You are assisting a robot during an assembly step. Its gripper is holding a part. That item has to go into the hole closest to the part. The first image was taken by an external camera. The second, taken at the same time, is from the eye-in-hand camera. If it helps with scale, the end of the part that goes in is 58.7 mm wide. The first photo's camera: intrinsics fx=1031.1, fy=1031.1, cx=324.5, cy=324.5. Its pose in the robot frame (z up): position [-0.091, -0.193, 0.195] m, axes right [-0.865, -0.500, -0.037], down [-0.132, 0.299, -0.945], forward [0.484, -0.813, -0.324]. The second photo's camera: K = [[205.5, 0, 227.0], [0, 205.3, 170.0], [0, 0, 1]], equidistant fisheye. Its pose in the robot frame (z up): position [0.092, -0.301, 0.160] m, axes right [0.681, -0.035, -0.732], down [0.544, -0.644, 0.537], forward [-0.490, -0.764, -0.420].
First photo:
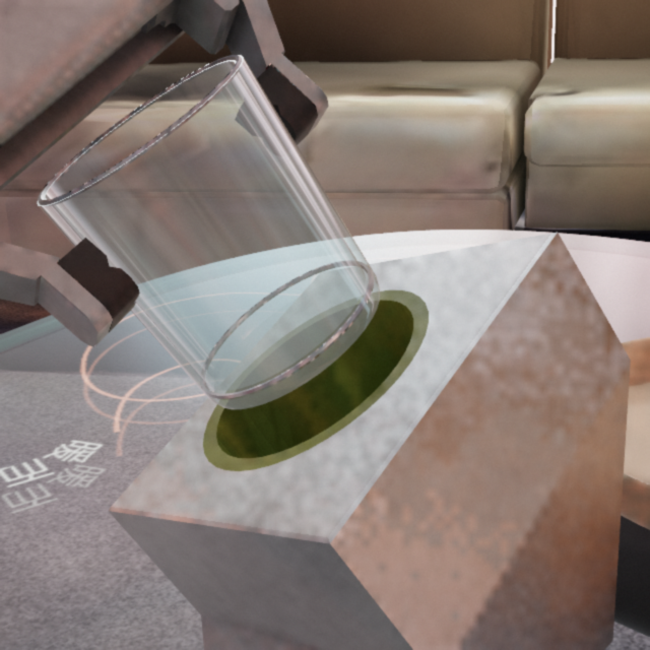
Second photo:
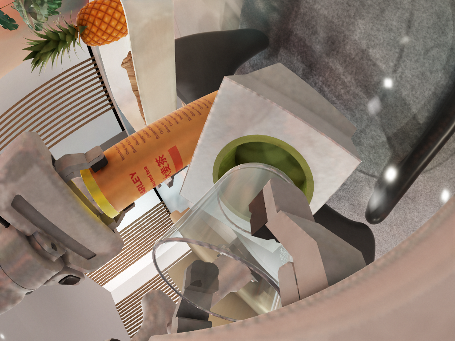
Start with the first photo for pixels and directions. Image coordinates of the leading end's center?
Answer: (295, 340)
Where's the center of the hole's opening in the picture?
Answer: (312, 374)
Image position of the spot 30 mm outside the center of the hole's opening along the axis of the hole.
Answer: (250, 289)
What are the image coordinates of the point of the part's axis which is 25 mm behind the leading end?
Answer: (242, 269)
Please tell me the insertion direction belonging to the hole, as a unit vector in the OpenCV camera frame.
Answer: [0.54, 0.76, 0.37]
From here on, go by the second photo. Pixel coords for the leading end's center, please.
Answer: (258, 200)
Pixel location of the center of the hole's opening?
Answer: (260, 185)
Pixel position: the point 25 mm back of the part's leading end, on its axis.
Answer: (247, 224)
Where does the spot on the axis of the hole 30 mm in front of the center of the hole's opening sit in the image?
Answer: (247, 212)
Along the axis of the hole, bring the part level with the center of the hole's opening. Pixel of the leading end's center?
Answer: (262, 192)
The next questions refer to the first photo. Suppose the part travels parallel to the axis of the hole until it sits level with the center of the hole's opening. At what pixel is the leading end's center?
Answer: (312, 364)
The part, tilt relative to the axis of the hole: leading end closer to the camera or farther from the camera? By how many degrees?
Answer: 0°
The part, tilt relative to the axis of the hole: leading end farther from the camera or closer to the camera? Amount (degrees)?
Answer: 0°
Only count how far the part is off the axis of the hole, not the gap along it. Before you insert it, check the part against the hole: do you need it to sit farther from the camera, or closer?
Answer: Closer
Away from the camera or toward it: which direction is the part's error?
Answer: Away from the camera.
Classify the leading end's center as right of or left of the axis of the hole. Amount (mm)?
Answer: 1.7 mm right
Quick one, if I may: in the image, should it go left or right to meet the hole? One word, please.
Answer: left
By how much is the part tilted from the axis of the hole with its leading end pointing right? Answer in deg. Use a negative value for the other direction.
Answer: 0
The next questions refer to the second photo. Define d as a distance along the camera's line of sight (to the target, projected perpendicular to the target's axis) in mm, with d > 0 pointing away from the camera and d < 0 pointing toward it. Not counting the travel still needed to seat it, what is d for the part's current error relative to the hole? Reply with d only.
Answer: 4.8
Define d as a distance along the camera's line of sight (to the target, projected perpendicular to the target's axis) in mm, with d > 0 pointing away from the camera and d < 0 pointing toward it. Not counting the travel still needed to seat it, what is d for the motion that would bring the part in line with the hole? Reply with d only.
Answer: -4.8
